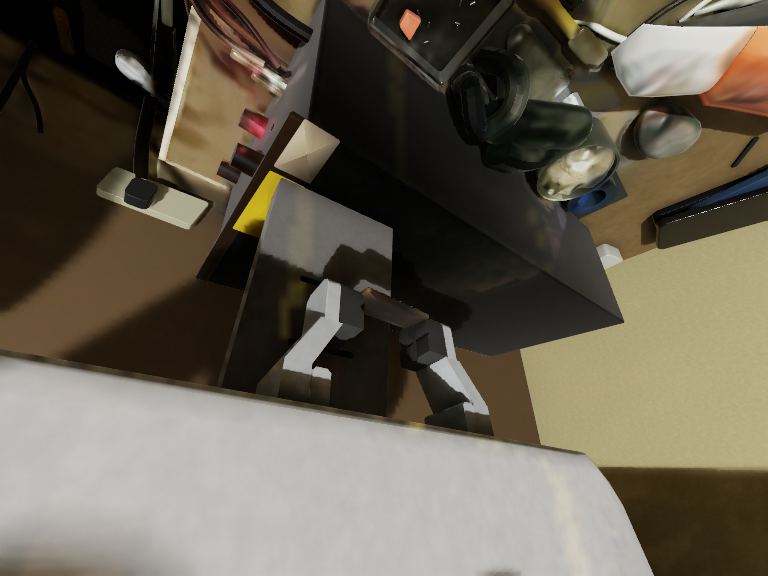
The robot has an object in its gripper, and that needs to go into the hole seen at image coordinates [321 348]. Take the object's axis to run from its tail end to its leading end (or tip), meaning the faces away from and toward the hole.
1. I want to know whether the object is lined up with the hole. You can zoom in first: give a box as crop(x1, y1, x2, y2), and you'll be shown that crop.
crop(250, 220, 460, 430)
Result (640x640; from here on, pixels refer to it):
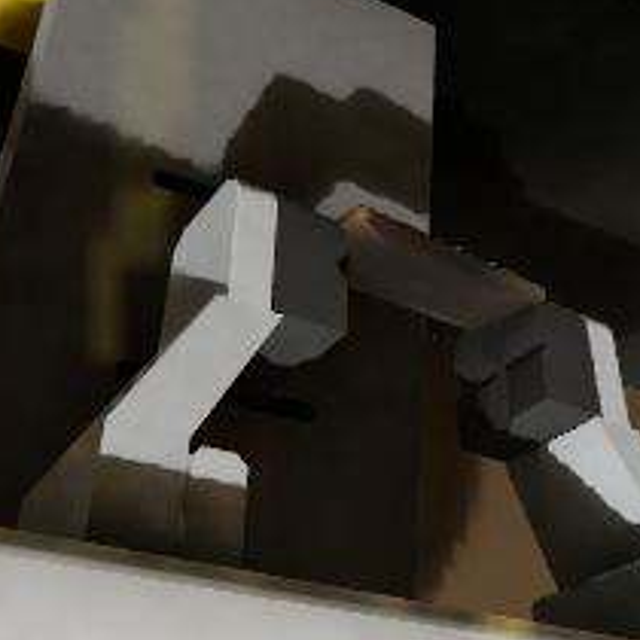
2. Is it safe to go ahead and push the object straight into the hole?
No. Swing the object's tail end 4° to the left, pivoting on its leading end. Turn it 2° anticlockwise, as seen from its tail end. Shift the object 10.2 mm to the left and 7.3 mm toward the bottom of the picture. Then slide it straight in.
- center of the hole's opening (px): (219, 392)
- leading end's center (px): (384, 295)
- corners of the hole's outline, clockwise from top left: (117, 358), (314, 404), (312, 423), (113, 379)
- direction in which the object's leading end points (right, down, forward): [-0.60, 0.39, 0.69]
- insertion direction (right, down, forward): [-0.54, 0.40, 0.74]
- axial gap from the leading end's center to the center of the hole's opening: 30.4 mm
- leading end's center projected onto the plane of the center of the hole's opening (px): (283, 358)
